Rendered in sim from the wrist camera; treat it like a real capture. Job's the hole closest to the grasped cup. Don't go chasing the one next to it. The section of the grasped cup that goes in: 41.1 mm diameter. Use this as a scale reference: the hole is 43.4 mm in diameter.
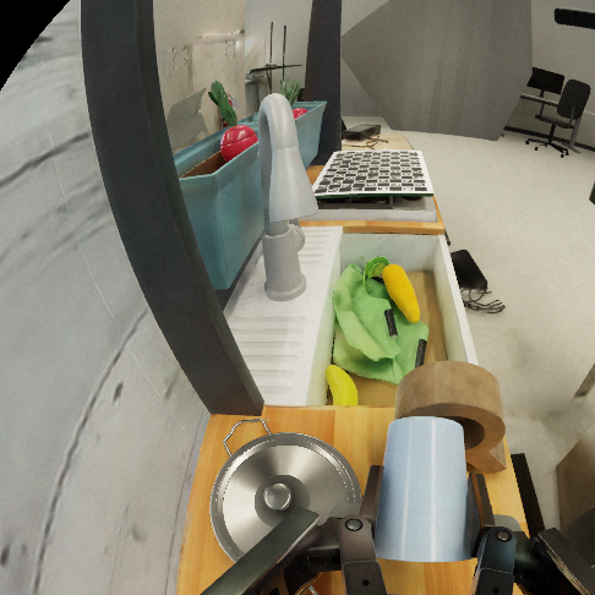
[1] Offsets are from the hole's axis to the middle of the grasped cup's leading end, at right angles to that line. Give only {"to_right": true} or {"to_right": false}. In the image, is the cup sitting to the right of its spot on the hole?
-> {"to_right": false}
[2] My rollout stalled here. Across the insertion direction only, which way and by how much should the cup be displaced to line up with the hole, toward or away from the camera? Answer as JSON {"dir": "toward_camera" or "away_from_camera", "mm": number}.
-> {"dir": "away_from_camera", "mm": 28}
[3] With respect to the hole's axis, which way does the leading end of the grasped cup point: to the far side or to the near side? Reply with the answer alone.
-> near side
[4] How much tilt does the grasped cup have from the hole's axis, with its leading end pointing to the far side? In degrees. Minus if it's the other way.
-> -15
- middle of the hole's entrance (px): [449, 435]
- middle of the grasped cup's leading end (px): [425, 427]
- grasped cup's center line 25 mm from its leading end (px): [424, 475]
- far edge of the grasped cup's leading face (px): [426, 436]
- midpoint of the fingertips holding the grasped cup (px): [425, 483]
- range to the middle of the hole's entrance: 20.8 cm
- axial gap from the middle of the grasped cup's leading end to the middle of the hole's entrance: 11 mm
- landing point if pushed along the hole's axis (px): [426, 408]
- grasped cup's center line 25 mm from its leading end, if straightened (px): [424, 471]
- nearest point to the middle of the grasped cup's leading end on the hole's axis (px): [449, 452]
